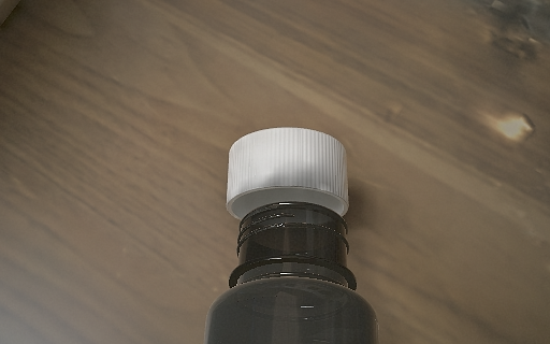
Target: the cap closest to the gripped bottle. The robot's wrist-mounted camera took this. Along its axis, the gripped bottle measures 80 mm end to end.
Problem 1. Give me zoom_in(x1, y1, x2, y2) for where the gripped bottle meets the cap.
zoom_in(180, 114, 410, 344)
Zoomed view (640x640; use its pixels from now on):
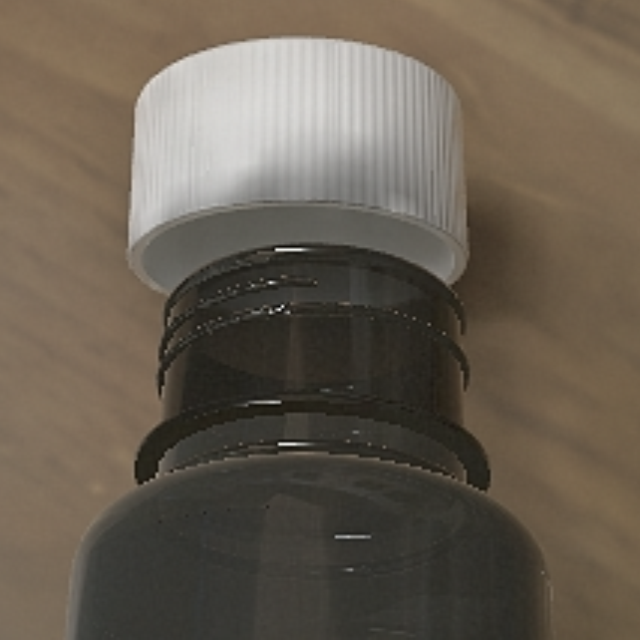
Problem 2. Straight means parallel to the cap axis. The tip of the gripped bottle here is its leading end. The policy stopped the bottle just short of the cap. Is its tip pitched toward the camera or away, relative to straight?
Its tip is pitched away from the camera.
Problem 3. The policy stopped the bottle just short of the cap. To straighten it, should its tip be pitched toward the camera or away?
Its tip should be pitched toward the camera.
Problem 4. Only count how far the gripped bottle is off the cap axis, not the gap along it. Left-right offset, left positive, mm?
-2 mm
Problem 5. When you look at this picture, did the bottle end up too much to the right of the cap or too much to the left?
right
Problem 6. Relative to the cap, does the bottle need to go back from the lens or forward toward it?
Forward toward the lens, 2 mm.
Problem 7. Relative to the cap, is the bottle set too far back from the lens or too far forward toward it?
Too far back from the lens, 2 mm.
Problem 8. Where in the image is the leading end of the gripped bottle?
(314, 317)
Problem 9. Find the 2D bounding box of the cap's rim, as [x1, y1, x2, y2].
[144, 204, 454, 314]
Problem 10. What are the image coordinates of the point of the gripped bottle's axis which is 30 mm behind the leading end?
(310, 586)
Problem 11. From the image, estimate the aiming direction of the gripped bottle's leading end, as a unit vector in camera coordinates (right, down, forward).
[0.03, -0.82, 0.57]
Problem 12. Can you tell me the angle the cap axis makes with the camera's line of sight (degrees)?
69.4 deg
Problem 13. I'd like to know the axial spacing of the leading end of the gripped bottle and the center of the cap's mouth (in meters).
0.006 m
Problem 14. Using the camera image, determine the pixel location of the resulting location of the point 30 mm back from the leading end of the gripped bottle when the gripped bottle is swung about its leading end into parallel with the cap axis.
(314, 601)
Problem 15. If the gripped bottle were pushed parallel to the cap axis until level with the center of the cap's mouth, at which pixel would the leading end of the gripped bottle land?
(314, 269)
